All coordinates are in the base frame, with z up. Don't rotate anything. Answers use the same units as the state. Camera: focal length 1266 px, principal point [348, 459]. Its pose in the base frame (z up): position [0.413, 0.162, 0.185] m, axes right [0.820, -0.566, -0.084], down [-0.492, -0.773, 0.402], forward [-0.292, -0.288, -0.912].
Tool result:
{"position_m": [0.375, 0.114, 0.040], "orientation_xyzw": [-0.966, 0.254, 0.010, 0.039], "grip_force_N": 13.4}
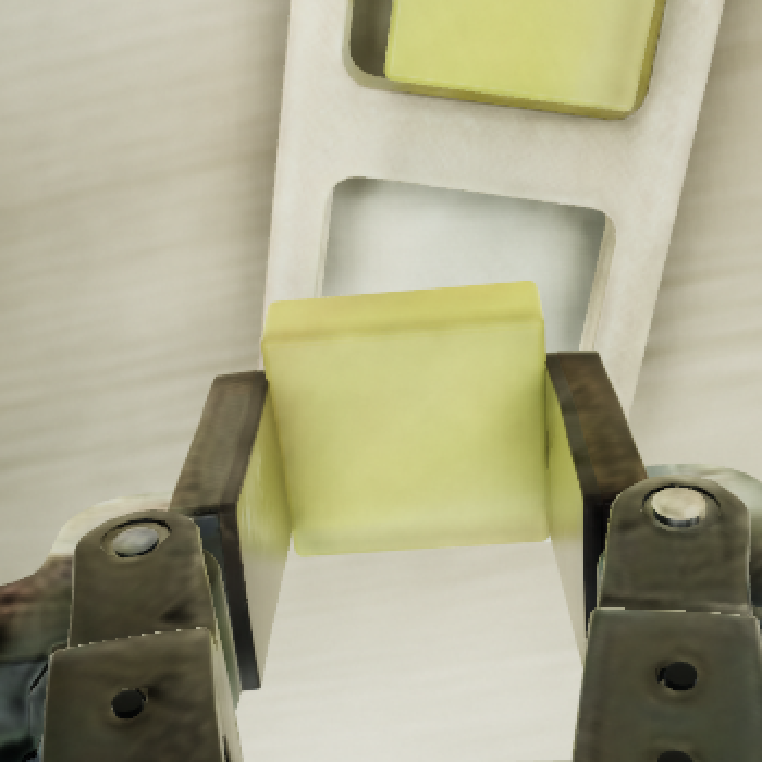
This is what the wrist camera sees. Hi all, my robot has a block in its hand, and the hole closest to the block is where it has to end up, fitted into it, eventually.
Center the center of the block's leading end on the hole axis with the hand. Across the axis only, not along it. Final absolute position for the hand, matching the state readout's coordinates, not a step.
[0.381, 0.114, 0.040]

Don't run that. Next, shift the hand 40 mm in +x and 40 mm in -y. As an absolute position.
[0.415, 0.074, 0.040]

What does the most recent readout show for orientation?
[-0.966, 0.254, 0.010, 0.039]
